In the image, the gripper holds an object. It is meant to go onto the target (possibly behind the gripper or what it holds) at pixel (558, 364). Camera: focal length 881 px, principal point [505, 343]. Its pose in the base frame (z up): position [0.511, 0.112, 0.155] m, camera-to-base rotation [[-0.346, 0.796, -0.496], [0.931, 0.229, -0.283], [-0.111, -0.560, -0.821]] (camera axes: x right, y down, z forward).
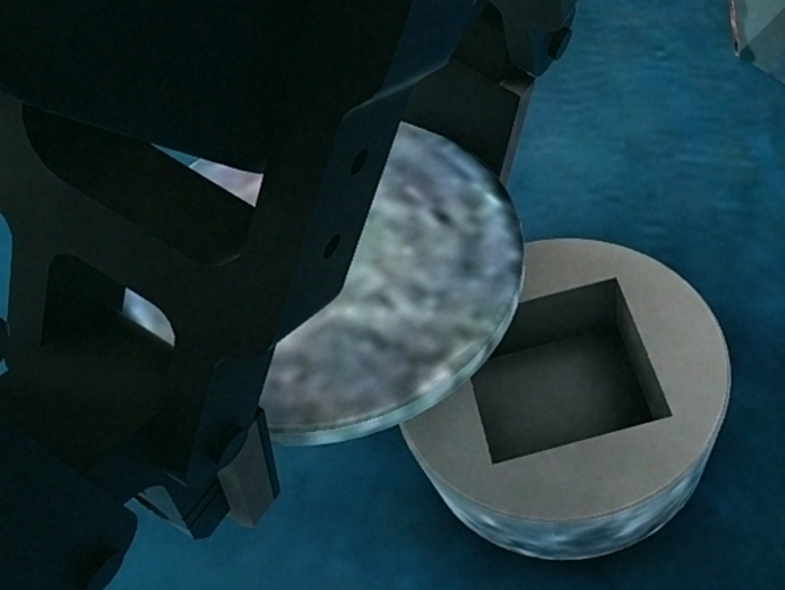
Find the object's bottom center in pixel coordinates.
[324, 270]

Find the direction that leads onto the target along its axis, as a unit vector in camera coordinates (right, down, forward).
[0.11, 0.56, 0.82]

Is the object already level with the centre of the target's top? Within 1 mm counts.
No

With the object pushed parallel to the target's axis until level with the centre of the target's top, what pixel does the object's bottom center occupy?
[364, 358]

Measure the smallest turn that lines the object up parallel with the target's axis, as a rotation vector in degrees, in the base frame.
[4, 2, 0]

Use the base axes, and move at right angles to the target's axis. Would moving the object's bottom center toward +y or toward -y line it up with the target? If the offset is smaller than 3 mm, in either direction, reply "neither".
+y

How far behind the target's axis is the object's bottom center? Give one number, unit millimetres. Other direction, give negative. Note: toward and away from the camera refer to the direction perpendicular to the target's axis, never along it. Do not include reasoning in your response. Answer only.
13.1

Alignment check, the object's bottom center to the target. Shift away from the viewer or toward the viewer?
Toward

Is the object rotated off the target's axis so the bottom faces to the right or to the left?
Left

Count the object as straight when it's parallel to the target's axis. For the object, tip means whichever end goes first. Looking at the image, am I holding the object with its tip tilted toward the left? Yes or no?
Yes

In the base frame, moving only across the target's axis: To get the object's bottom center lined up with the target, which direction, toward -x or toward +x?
-x

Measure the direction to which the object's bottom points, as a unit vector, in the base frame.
[0.03, -0.07, -1.00]

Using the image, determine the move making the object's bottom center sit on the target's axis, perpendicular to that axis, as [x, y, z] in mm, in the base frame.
[-8.8, 35.2, 0.0]

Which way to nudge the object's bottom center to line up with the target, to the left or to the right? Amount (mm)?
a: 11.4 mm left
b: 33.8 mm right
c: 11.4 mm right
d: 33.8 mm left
b

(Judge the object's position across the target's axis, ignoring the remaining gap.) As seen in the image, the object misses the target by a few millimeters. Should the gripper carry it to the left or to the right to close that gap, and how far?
To the right, 33.8 mm
